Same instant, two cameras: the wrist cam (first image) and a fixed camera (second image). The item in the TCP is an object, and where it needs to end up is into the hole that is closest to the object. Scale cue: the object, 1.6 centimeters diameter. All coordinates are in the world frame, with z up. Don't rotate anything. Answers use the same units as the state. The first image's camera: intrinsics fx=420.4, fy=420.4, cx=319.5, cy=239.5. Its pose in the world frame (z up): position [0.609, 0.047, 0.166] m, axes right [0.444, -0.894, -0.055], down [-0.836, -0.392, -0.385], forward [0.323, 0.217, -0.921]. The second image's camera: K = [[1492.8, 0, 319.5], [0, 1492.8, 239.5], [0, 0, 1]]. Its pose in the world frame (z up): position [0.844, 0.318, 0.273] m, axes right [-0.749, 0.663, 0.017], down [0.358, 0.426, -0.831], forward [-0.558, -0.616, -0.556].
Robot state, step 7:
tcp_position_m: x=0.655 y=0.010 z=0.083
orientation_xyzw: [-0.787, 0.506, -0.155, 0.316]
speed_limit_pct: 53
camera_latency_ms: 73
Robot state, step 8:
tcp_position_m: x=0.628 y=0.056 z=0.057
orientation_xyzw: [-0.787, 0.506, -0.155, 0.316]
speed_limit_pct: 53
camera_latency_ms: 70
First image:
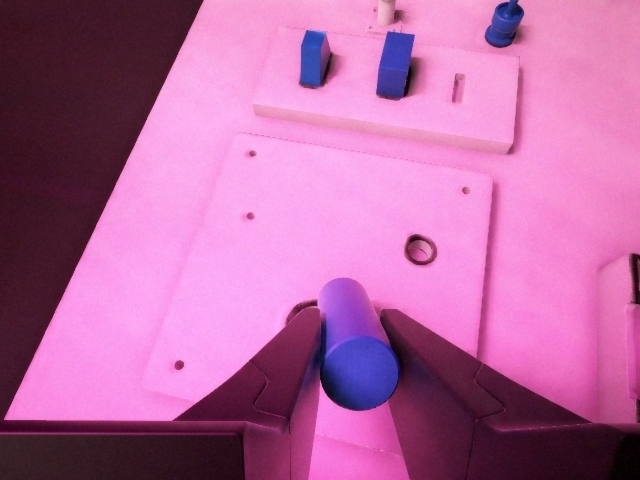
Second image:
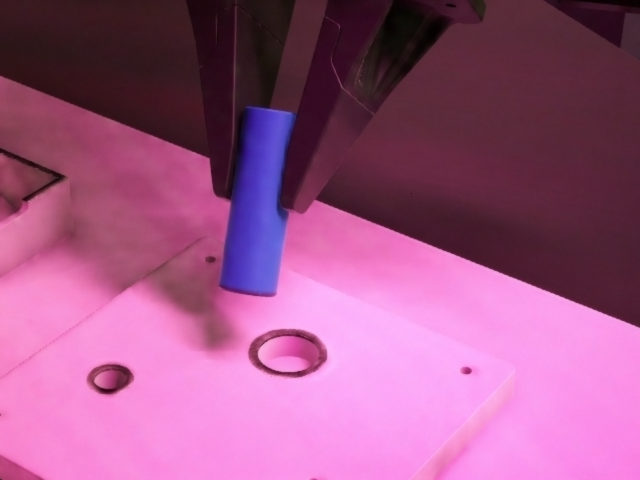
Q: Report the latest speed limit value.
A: 53%

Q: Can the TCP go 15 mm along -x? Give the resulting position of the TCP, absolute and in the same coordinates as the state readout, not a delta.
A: x=0.613 y=0.056 z=0.057

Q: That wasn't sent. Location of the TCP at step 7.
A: x=0.655 y=0.010 z=0.083
